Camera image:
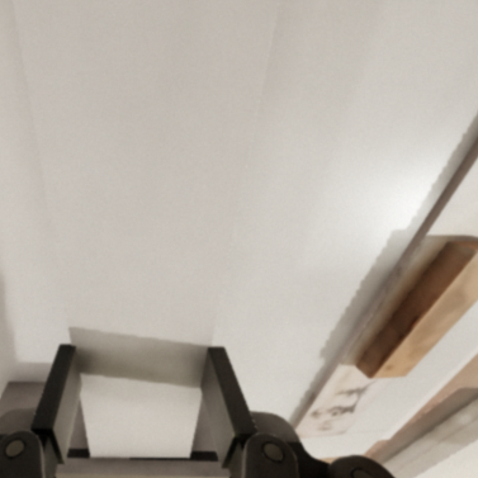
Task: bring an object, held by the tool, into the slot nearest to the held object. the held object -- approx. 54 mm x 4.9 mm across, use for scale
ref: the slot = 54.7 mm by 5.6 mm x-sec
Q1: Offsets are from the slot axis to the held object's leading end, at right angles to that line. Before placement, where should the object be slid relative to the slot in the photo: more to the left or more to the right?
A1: It should be slid more to the right.
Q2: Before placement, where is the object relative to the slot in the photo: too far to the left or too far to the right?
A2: It's too far to the left.
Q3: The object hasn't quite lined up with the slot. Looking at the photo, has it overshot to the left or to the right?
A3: It has overshot to the left.
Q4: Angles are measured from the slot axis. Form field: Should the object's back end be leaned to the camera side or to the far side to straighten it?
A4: The back end should be leaned 4° to the camera side.
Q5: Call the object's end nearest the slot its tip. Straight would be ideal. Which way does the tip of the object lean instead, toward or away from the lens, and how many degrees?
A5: Toward the lens, 4°
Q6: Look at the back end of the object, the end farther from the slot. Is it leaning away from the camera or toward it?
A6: Away
